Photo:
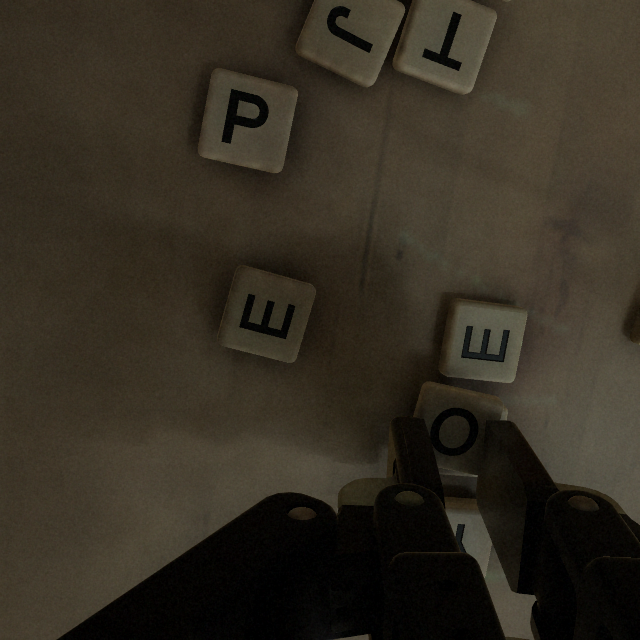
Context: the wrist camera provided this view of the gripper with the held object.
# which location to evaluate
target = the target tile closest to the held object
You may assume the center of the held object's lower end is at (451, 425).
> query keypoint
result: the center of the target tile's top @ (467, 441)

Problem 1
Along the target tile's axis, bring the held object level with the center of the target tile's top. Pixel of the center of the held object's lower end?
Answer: (441, 415)
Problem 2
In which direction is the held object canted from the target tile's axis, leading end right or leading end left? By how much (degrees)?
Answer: 7 degrees right
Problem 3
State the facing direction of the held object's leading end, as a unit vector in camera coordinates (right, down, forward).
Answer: [-0.04, -0.25, 0.97]
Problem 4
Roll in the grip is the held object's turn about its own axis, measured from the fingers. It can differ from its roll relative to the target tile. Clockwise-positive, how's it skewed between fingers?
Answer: +11°
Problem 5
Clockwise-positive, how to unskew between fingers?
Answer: -11°
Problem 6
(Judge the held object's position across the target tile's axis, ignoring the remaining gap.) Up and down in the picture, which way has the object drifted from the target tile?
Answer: Up
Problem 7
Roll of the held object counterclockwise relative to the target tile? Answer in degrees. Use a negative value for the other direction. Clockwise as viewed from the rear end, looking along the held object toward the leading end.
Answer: -5
